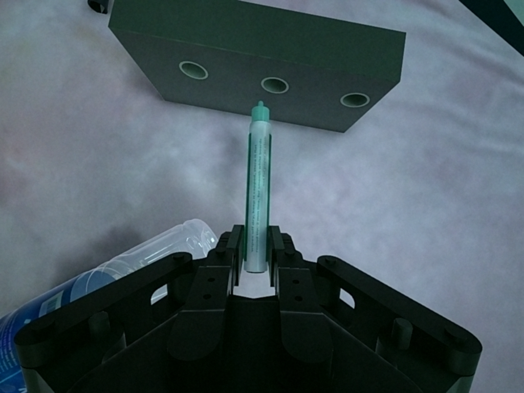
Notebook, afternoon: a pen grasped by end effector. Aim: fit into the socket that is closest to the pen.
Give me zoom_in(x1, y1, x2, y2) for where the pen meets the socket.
zoom_in(200, 30, 320, 150)
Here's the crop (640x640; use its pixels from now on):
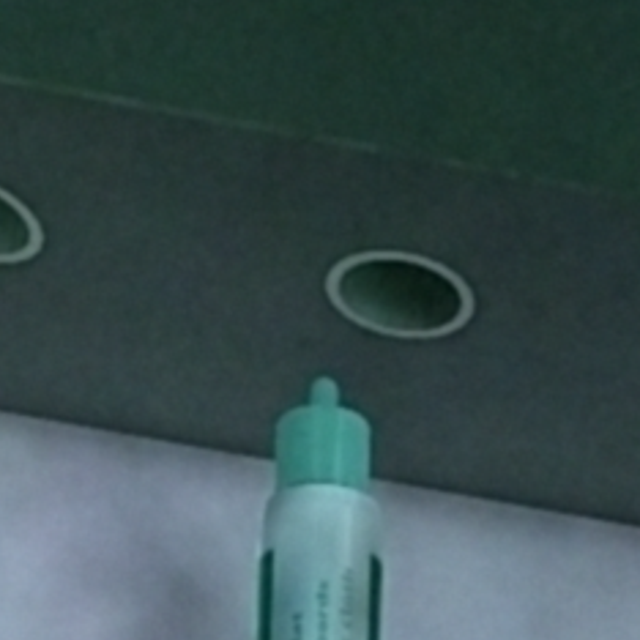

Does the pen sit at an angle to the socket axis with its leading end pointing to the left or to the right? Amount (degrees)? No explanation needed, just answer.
Left, 8°

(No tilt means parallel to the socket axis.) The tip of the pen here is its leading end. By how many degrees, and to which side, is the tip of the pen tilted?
8° to the left

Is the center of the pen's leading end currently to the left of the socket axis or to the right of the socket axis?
Left

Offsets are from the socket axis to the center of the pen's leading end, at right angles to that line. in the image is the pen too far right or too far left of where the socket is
too far left

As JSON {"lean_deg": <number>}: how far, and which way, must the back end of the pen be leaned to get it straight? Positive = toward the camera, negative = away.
{"lean_deg": -5}

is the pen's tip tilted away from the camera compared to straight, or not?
yes

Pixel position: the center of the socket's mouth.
[399, 296]

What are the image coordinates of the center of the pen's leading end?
[324, 379]

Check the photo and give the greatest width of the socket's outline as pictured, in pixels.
126 px

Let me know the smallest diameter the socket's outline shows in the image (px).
70 px

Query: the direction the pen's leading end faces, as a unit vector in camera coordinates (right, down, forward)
[0.03, -0.99, 0.16]

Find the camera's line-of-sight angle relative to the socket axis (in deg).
60°

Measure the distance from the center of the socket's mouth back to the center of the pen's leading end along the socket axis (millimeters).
13 mm

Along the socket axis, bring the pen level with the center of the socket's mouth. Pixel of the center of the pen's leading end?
[341, 286]
